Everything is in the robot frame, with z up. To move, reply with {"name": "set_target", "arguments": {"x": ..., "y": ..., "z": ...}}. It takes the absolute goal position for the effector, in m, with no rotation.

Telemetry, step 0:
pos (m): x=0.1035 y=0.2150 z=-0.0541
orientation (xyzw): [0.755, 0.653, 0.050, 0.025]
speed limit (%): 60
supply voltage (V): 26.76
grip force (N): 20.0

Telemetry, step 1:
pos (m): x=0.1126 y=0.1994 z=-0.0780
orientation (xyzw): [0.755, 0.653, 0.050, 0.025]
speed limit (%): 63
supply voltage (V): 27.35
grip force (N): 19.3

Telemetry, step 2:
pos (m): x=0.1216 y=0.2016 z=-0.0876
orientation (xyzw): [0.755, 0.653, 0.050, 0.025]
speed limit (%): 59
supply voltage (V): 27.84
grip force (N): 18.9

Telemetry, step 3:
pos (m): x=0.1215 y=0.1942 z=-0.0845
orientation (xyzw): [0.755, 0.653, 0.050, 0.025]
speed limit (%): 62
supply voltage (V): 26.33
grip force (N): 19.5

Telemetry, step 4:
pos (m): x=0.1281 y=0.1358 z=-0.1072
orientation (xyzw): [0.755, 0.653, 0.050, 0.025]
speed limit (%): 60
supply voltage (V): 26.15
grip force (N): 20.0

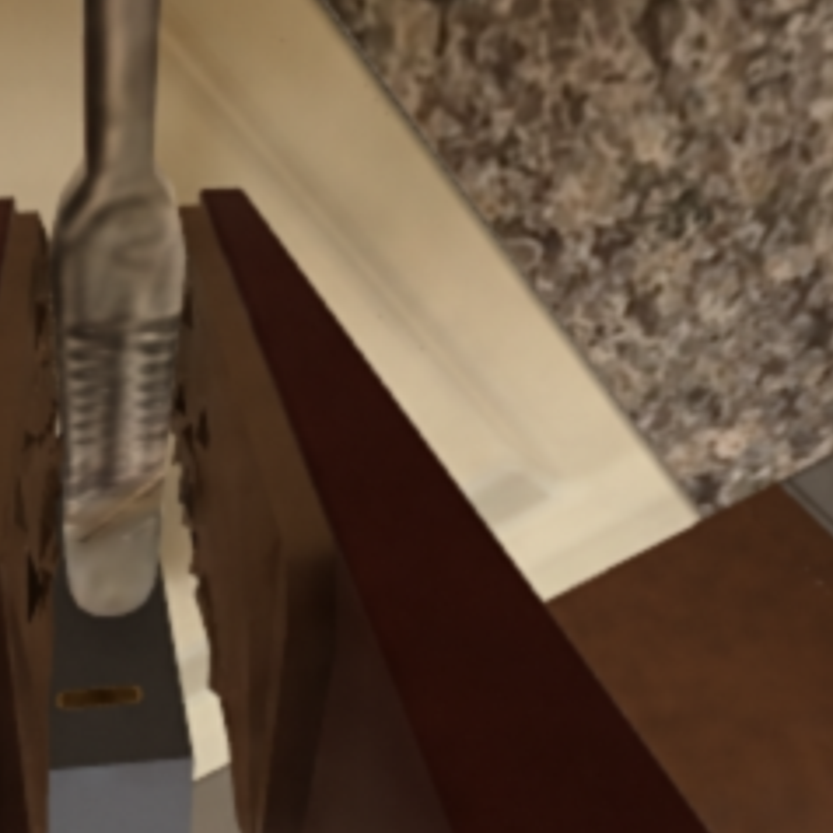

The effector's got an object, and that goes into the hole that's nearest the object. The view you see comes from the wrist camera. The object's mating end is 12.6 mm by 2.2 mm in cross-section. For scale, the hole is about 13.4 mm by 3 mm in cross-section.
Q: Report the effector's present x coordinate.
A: 0.1281

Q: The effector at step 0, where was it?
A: x=0.1035 y=0.2150 z=-0.0541

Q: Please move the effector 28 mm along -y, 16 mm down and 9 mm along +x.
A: {"name": "set_target", "arguments": {"x": 0.1371, "y": 0.1078, "z": -0.1232}}
